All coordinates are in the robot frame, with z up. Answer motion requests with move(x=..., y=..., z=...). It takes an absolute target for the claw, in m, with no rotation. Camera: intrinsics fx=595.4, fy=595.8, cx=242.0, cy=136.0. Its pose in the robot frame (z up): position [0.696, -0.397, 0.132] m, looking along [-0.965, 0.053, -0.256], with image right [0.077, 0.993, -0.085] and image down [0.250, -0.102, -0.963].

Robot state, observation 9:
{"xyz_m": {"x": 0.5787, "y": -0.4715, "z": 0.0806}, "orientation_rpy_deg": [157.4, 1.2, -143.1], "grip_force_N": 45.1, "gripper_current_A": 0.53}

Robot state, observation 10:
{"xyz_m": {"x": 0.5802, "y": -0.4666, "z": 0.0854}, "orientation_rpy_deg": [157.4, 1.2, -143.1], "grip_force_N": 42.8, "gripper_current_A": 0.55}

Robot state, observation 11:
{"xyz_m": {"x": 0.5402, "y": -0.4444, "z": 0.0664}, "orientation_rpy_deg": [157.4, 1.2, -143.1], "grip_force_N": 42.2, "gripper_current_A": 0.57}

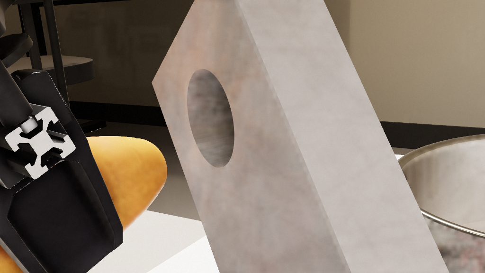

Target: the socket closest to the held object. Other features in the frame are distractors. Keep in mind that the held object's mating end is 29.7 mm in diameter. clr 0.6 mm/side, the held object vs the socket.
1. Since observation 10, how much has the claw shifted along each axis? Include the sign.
{"x": -0.0400, "y": 0.0222, "z": -0.0190}
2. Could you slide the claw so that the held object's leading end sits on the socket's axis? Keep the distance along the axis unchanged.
move(x=0.5463, y=-0.4414, z=0.0776)
